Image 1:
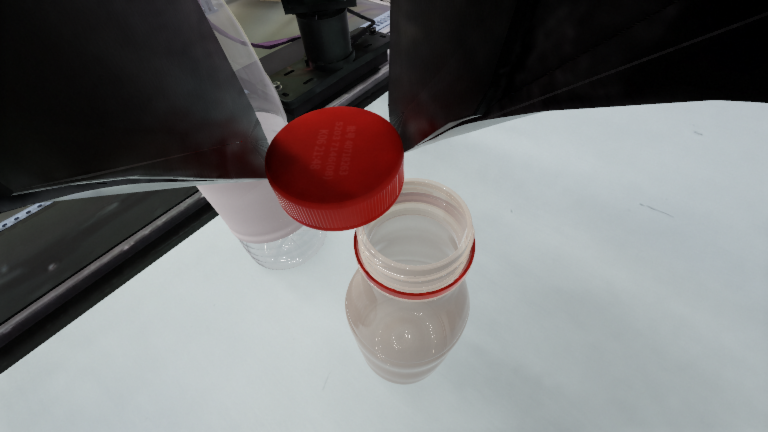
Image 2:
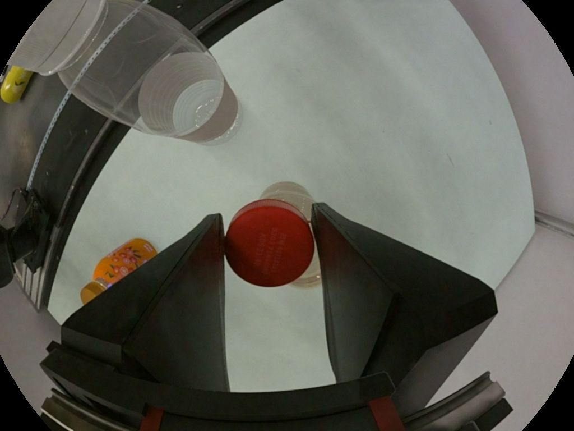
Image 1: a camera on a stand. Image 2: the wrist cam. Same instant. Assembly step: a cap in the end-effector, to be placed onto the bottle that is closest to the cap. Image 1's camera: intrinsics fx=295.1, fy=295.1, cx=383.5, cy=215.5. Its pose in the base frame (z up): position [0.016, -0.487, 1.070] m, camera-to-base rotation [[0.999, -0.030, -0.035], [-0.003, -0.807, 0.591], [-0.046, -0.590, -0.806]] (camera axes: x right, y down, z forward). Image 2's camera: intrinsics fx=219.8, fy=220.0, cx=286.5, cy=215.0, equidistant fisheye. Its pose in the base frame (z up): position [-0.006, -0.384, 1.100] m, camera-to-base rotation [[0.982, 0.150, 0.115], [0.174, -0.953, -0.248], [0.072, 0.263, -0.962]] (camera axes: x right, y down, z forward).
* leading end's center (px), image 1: [340, 176]
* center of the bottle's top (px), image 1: [414, 218]
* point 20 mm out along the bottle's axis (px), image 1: [418, 171]
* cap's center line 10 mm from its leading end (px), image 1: [334, 153]
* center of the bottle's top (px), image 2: [308, 263]
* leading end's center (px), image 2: [269, 240]
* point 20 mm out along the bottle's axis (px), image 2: [315, 283]
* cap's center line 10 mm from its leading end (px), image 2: [269, 249]
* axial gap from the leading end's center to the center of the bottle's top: 6.2 mm
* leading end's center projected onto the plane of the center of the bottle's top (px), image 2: [269, 235]
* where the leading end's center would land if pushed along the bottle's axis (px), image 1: [343, 189]
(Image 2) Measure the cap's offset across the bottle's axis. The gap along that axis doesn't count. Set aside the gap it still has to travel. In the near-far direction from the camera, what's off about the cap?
It's too near the camera.
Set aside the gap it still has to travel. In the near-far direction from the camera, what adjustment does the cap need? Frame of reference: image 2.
Move it farther from the camera.
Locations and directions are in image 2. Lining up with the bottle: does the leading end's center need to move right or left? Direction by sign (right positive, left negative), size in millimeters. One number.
+16.8
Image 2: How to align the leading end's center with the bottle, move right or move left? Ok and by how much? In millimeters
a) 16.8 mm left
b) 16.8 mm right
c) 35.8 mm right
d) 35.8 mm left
b
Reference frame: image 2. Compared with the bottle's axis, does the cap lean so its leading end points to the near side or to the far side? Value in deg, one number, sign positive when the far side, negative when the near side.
-3
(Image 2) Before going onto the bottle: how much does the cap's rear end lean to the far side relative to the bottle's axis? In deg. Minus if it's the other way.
+3
